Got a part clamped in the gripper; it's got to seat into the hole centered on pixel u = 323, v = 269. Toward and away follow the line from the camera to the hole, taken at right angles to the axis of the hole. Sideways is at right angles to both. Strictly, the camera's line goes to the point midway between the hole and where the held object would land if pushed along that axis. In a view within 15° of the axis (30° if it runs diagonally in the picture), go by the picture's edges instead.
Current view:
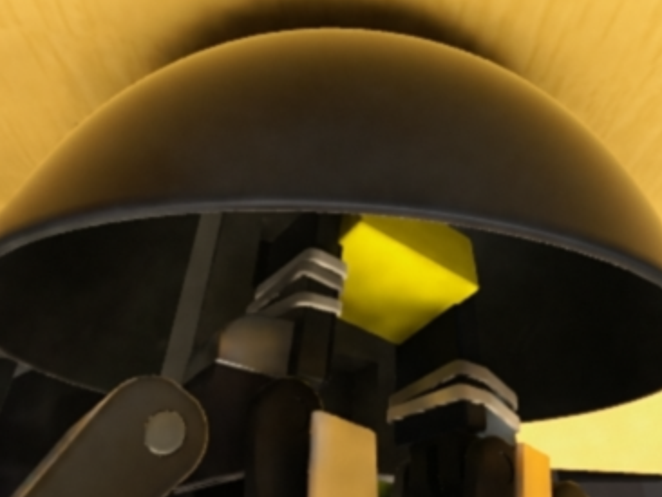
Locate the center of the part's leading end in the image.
[346, 295]
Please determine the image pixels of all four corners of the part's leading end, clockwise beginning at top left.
[292, 242], [398, 296], [399, 347], [284, 294]
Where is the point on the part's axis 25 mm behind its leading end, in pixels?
[414, 238]
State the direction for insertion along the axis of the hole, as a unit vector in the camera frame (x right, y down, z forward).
[-0.52, 0.44, 0.73]
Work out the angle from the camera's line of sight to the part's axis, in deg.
49.0 degrees
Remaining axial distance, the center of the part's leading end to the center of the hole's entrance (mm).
15 mm
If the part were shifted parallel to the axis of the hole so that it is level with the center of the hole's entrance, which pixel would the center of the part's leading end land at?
[319, 312]
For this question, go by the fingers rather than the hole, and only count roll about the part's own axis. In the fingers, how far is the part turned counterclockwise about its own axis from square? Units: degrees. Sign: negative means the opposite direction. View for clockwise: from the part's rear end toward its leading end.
-4.5
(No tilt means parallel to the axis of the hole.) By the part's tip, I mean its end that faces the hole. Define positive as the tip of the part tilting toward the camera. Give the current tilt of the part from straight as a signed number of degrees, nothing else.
14.7
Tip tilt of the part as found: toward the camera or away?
As found, the tip is tilted 14.7° toward the camera.
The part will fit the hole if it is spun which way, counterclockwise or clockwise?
counterclockwise
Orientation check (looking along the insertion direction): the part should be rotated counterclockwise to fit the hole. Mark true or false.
True
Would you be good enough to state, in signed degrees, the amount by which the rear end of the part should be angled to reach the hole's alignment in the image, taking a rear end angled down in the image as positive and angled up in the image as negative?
+5.0°
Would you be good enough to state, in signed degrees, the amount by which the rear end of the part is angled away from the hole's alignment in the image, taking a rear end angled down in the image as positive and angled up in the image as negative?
-5.0°
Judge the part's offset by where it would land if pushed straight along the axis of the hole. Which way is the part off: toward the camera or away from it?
Toward the camera, 8 mm.
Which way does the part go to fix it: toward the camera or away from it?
Away from the camera, 8 mm.
